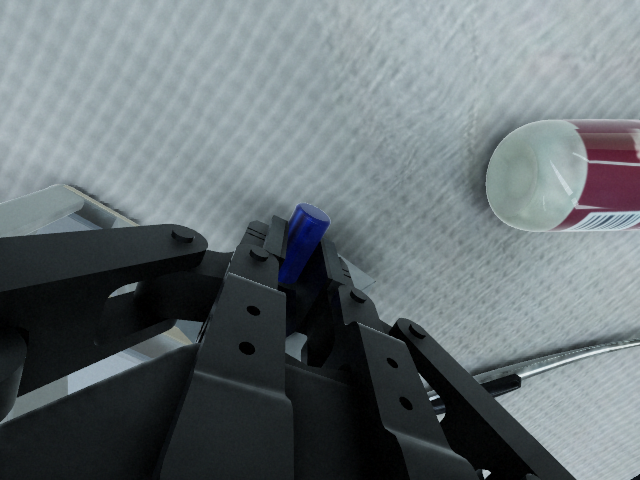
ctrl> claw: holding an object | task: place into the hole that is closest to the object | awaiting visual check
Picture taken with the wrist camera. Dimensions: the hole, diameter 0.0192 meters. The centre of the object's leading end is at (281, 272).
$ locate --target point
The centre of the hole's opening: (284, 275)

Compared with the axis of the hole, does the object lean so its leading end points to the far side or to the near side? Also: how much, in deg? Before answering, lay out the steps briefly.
If it were straight, the object would be seen about 63° from end-on
It's seen about 59° from end-on
Its rear end leans 63 - 59 = 4° to the near side, so its leading end points to the far side
Final answer: Far side, 4 degrees

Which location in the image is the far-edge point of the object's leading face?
(285, 265)

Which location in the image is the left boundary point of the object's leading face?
(266, 264)

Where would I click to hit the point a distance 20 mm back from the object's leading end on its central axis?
(303, 233)

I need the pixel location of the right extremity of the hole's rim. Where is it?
(304, 285)

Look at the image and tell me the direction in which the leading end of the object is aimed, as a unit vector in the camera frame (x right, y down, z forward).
[-0.47, 0.80, 0.38]

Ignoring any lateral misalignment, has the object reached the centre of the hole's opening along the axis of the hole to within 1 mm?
Yes

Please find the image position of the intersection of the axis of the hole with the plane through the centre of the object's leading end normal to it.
(285, 273)

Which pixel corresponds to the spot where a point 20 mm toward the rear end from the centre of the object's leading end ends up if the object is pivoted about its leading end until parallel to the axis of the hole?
(302, 232)

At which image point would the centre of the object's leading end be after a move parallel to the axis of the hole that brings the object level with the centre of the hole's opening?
(280, 274)
